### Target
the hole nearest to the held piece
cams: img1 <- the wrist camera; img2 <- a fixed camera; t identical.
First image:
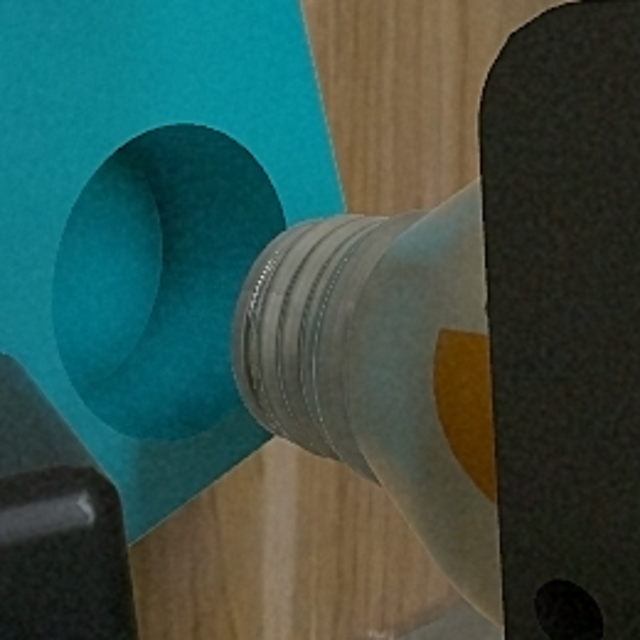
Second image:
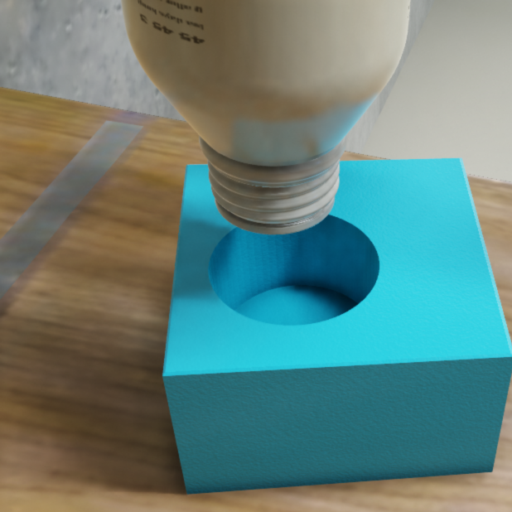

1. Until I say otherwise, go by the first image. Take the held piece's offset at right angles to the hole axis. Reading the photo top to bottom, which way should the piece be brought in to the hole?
Toward the top

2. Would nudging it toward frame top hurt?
No

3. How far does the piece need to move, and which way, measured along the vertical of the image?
3.1 mm toward the top

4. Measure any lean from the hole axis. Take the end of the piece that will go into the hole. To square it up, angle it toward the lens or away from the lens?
Toward the lens

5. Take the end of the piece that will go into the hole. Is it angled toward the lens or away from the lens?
Away from the lens

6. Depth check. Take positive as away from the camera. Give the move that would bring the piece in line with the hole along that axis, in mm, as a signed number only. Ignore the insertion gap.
-3.5
